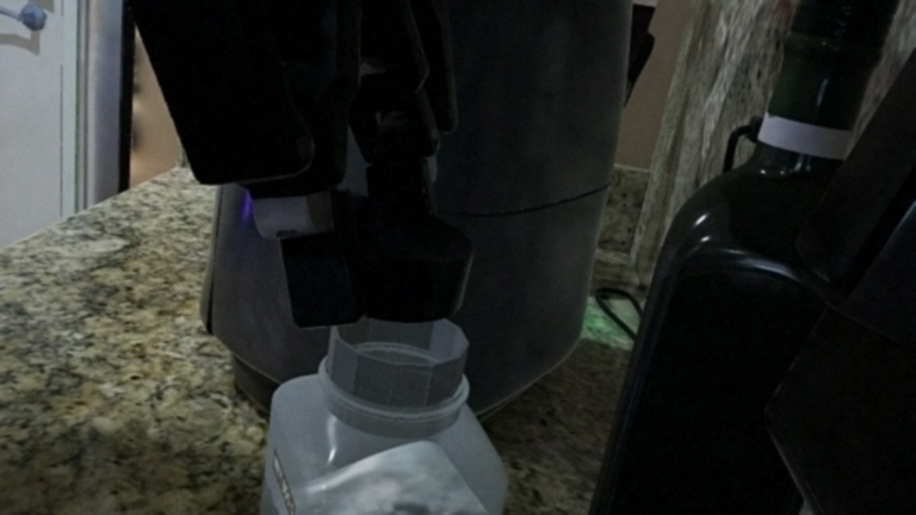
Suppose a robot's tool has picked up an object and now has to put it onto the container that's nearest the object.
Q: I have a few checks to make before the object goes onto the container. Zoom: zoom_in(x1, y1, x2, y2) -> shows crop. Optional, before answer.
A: zoom_in(160, 135, 540, 515)
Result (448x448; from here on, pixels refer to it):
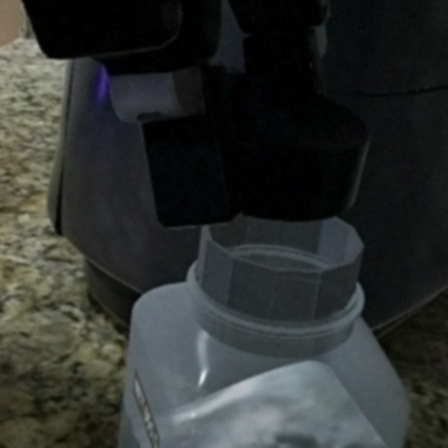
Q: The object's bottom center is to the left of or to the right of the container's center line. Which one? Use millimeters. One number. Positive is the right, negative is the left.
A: -10.6
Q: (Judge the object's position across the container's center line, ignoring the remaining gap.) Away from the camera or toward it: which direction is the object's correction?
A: Away from the camera.
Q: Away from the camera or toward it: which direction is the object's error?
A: Toward the camera.
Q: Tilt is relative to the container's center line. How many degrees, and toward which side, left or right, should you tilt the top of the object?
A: 5 degrees, left
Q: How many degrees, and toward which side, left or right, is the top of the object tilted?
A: 5 degrees, right
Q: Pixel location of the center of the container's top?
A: (283, 232)
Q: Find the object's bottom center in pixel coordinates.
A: (255, 173)
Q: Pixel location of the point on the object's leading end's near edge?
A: (246, 217)
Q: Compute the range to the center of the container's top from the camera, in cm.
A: 28.5 cm
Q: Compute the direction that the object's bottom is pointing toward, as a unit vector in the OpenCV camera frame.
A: [-0.25, 0.91, 0.33]
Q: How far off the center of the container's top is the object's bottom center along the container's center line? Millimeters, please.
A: 27.5 mm
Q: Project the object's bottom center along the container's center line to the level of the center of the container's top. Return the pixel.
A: (242, 264)
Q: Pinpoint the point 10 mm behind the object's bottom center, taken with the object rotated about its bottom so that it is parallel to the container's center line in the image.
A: (260, 139)
